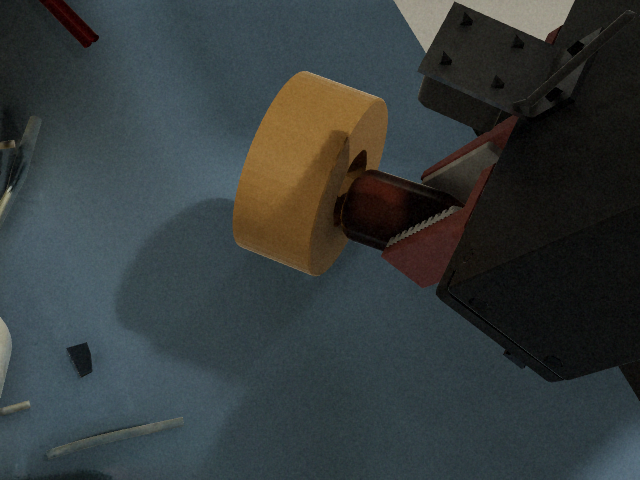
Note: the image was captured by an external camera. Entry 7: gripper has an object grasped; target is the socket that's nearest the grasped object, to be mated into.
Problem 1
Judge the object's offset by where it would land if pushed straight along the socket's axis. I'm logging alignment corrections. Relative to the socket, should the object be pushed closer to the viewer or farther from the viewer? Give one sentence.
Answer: It should be pushed closer to the viewer.
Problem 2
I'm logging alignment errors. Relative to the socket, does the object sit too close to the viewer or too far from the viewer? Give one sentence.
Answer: It sits too far from the viewer.
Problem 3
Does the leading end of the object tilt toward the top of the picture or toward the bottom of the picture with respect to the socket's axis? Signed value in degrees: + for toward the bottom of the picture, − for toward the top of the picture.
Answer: +2
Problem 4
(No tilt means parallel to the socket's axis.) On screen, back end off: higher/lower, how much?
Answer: Higher, 2°
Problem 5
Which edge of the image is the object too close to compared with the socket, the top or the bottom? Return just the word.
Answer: bottom
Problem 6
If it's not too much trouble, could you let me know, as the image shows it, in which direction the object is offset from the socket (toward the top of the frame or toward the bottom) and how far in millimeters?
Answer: Toward the bottom of the frame, 3.9 mm
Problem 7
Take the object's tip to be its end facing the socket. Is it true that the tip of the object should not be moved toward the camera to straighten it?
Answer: No
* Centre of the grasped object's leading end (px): x=350, y=200
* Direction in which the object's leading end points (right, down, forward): [-0.90, -0.31, 0.30]
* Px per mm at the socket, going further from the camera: 0.7
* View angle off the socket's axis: 77°
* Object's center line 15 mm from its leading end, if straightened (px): x=390, y=216
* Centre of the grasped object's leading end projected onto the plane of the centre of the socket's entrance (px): x=348, y=200
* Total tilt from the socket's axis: 4°
